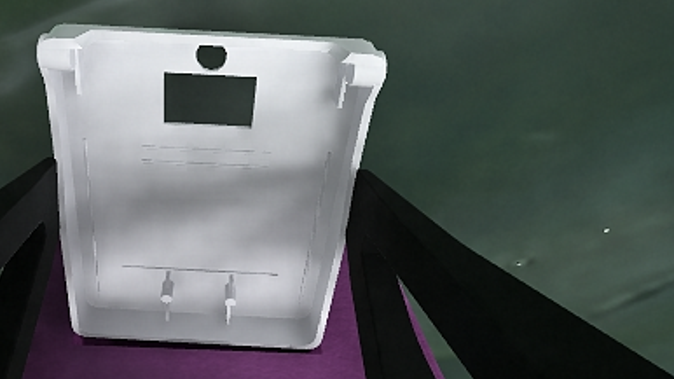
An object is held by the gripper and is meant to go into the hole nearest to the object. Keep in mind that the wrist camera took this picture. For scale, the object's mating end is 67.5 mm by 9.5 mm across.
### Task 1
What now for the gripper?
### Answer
Tilt the object's rear end 4° to the far side, pivoting on its leading end. Shift the object 1 mm to the near side. Then push it straight in.

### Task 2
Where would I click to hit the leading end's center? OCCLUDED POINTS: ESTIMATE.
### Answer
[196, 329]

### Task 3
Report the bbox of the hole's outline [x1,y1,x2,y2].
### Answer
[71, 314, 322, 354]

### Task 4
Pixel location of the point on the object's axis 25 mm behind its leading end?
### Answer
[200, 265]

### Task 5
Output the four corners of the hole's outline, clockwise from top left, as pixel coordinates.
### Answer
[80, 314], [315, 323], [322, 354], [71, 344]

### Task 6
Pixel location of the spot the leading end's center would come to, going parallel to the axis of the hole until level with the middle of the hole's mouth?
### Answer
[196, 331]

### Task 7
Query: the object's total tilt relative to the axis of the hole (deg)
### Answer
4

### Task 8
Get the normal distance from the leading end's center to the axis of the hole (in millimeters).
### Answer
1
